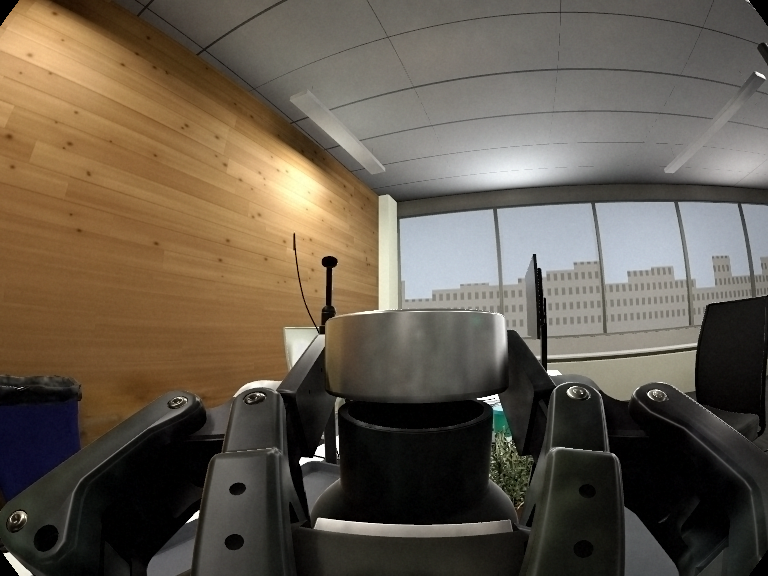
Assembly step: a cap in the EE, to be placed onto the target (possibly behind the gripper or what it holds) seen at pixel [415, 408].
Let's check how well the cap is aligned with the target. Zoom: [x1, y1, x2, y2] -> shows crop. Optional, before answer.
[250, 240, 560, 550]
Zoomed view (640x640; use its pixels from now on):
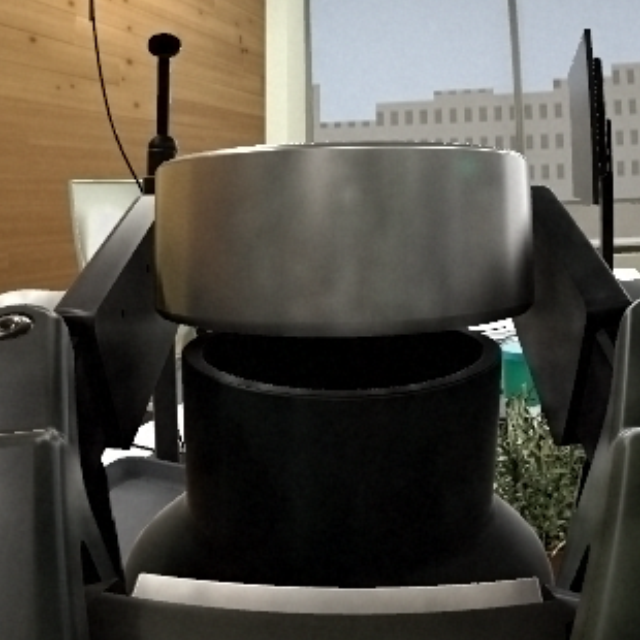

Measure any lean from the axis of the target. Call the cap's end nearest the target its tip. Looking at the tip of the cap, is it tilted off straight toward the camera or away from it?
Toward

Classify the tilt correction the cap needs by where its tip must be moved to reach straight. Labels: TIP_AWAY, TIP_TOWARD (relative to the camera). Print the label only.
TIP_AWAY

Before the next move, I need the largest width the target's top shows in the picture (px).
321 px

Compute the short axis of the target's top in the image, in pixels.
82 px

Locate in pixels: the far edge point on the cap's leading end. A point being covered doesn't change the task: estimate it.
(344, 301)

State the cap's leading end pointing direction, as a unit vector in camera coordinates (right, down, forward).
[0.00, 0.97, -0.23]

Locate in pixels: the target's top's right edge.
(499, 341)

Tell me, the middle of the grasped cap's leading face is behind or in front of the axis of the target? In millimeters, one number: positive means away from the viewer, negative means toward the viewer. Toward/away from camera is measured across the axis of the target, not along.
-0.6

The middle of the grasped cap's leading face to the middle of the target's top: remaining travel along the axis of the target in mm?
5.2 mm

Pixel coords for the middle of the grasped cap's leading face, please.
(344, 315)

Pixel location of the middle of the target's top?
(341, 346)

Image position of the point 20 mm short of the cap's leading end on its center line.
(342, 183)

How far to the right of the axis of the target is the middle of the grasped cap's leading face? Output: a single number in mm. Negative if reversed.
0.4

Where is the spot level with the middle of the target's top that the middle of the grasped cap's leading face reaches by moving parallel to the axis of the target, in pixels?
(344, 347)

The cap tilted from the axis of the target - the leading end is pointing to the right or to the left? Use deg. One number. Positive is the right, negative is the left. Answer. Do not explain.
1

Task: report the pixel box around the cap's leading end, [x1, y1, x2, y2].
[155, 300, 534, 339]

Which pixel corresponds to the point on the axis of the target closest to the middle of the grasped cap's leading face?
(342, 314)

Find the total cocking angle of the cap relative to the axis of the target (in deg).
6°
